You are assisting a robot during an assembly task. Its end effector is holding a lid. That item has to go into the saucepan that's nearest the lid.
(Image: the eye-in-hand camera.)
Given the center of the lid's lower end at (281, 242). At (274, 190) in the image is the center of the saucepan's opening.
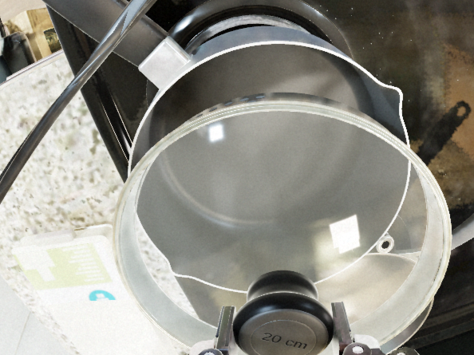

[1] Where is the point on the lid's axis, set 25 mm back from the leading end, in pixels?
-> (281, 267)

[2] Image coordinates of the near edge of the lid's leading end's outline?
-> (247, 95)

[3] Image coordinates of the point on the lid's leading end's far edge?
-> (303, 337)

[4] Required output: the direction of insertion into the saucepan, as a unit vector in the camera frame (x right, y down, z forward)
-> [-0.16, -0.63, 0.76]

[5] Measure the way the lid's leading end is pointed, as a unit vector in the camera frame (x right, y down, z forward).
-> [-0.03, -0.60, 0.80]

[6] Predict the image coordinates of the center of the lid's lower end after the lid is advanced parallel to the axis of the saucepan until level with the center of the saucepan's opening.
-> (274, 210)

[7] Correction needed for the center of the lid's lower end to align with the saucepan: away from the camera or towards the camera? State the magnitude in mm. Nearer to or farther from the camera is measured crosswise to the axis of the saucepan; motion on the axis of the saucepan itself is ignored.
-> 16.9 mm towards

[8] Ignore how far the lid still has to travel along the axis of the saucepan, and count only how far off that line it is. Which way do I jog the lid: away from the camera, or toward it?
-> toward

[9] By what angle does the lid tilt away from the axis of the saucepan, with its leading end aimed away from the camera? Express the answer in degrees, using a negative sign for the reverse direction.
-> 4

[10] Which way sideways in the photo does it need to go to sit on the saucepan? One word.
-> right

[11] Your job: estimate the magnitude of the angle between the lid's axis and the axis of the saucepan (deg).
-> 8

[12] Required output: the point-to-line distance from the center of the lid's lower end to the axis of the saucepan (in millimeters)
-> 17.3
